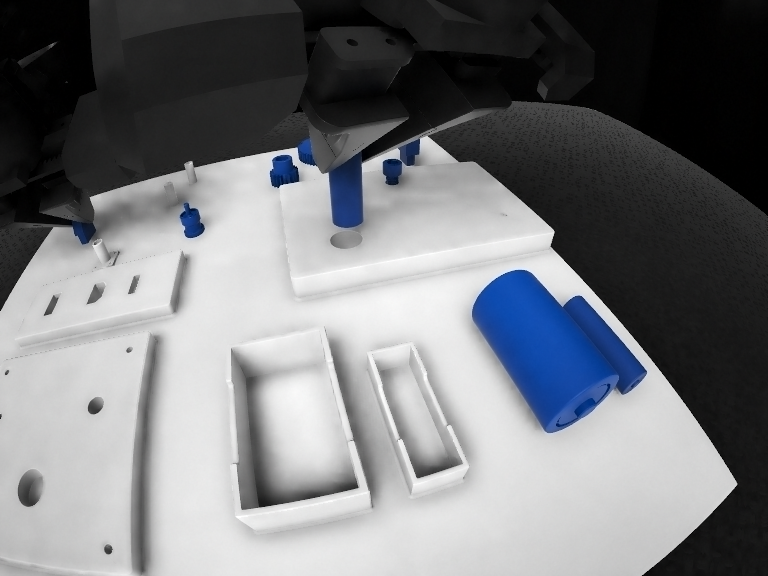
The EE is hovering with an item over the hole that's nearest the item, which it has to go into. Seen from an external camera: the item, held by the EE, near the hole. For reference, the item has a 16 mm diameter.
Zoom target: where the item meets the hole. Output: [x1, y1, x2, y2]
[290, 130, 420, 260]
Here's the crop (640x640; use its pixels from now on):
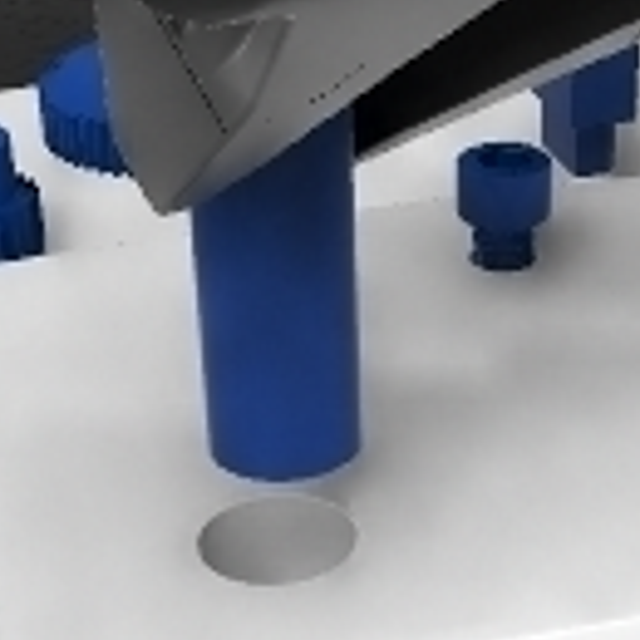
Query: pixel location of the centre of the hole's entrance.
(277, 537)
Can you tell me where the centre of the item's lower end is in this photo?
(286, 448)
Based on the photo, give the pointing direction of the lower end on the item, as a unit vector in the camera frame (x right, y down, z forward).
[0.01, 0.79, 0.61]
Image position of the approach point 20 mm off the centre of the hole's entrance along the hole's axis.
(264, 372)
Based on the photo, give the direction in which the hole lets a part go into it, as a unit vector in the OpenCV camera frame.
[0.00, 0.75, 0.67]
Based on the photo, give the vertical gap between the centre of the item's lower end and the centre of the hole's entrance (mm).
10 mm
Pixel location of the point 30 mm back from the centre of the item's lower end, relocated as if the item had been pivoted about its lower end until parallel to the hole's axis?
(269, 181)
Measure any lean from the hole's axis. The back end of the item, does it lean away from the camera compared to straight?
Yes
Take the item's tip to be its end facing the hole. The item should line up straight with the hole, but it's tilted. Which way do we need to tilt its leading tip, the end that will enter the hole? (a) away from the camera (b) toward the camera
a
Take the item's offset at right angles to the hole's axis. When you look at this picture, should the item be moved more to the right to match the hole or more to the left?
left
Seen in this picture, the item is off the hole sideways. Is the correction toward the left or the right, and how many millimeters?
Toward the left, 2 mm
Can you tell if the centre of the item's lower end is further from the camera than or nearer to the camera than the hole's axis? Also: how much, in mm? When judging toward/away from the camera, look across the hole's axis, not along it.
Further, 1 mm
